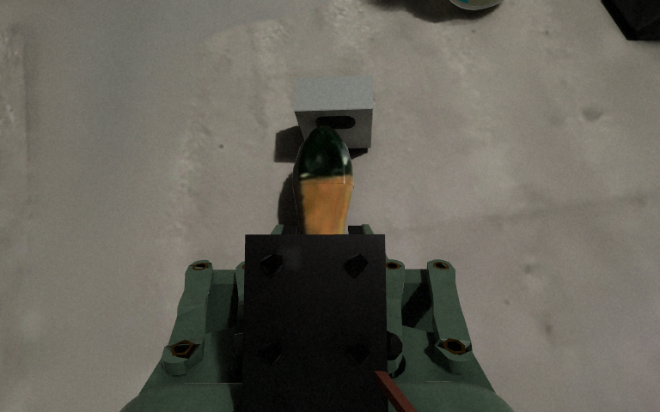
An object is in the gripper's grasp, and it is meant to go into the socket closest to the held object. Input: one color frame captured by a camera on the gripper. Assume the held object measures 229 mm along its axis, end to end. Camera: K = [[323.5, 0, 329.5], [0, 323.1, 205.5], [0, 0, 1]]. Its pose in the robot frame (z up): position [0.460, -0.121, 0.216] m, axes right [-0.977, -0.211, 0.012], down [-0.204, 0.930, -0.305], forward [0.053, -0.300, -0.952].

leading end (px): (324, 125)
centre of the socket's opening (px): (335, 122)
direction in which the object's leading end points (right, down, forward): [0.02, -0.97, 0.25]
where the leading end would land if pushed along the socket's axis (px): (324, 123)

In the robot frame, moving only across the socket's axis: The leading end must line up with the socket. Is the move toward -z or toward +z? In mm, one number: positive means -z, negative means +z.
-2

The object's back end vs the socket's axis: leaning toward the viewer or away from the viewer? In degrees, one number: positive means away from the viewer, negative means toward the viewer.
3

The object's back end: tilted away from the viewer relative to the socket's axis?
yes

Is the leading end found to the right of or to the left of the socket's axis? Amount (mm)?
7 mm left

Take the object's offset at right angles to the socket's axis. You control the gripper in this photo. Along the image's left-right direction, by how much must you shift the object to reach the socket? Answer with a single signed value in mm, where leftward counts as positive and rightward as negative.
-7 mm

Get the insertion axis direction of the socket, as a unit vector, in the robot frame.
[0.19, -0.98, 0.00]

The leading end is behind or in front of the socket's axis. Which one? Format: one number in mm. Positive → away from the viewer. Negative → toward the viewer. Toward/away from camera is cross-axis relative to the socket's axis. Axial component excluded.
2

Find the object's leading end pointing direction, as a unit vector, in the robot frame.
[0.20, -0.98, 0.05]

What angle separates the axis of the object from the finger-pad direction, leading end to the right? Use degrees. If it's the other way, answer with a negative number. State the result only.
1
